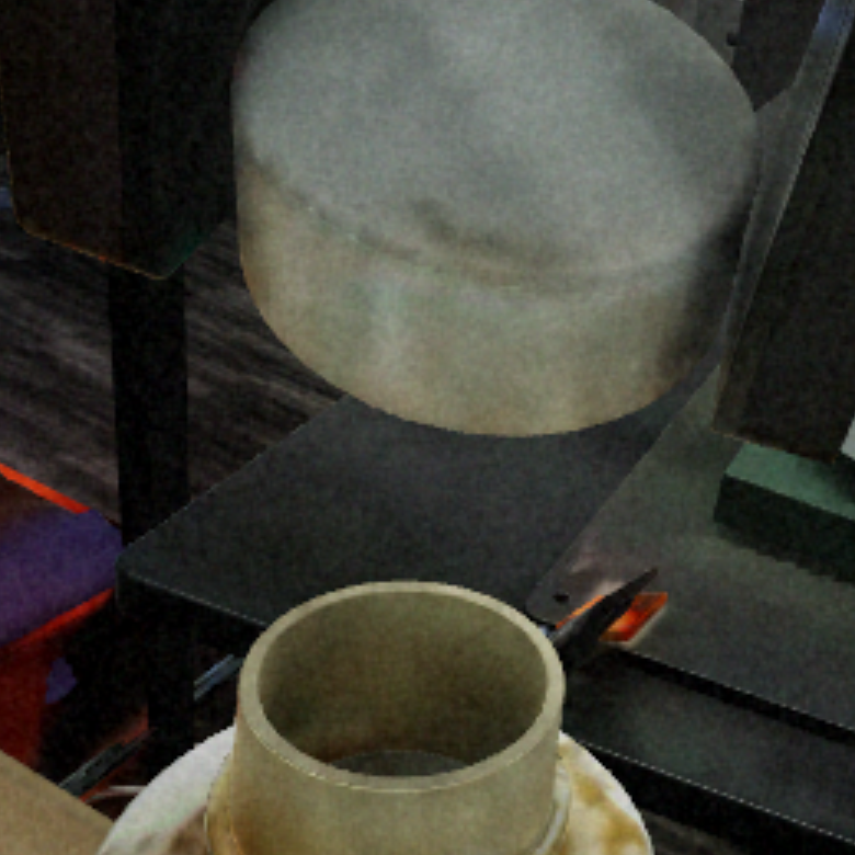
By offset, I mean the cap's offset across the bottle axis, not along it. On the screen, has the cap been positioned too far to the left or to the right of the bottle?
It has been positioned too far to the right.
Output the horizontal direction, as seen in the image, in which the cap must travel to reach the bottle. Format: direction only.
left
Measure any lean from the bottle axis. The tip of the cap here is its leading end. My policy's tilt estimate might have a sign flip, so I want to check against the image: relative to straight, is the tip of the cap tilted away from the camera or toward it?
The tip is tilted away from the camera.
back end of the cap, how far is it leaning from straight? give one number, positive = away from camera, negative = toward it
-22°
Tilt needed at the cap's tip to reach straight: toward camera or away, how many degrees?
Toward, 22°
